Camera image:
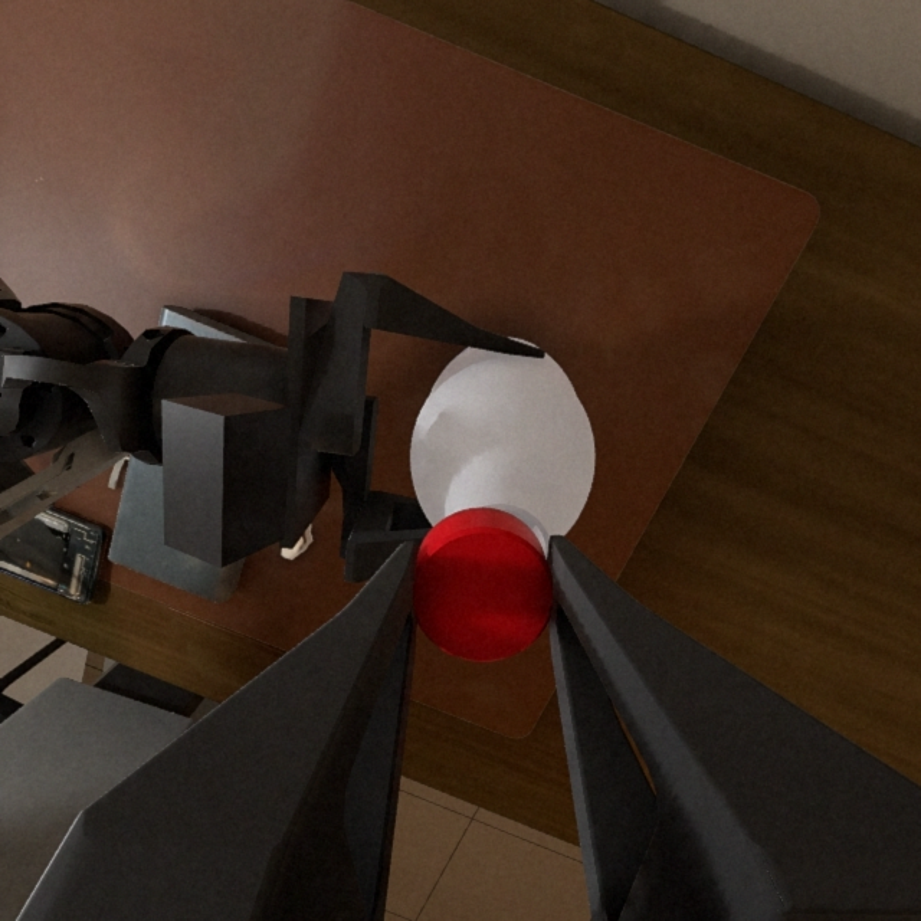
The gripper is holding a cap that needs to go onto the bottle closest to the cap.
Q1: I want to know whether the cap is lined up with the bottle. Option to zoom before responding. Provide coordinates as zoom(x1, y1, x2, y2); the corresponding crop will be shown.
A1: zoom(340, 410, 620, 690)
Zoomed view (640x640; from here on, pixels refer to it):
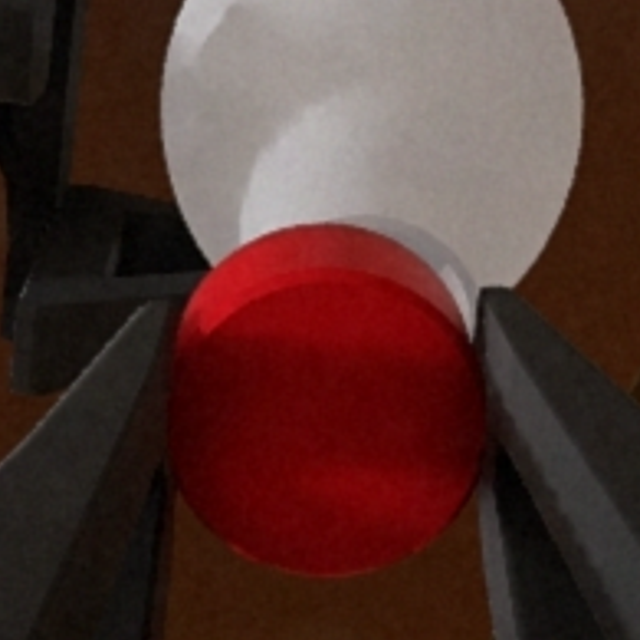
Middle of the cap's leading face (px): (322, 365)
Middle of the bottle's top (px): (365, 325)
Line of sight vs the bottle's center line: 25 degrees
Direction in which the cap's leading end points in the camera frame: [0.01, -0.18, 0.98]
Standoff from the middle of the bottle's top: 2.2 mm
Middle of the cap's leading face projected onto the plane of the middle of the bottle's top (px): (323, 355)
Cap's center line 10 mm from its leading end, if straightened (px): (317, 413)
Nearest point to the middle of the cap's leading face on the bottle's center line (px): (365, 334)
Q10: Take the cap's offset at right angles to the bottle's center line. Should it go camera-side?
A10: Yes.
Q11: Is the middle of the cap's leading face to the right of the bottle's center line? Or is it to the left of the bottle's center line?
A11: Left
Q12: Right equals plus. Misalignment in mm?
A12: -4.3 mm
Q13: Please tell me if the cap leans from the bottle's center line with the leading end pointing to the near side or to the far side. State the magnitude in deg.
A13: 5 degrees to the far side
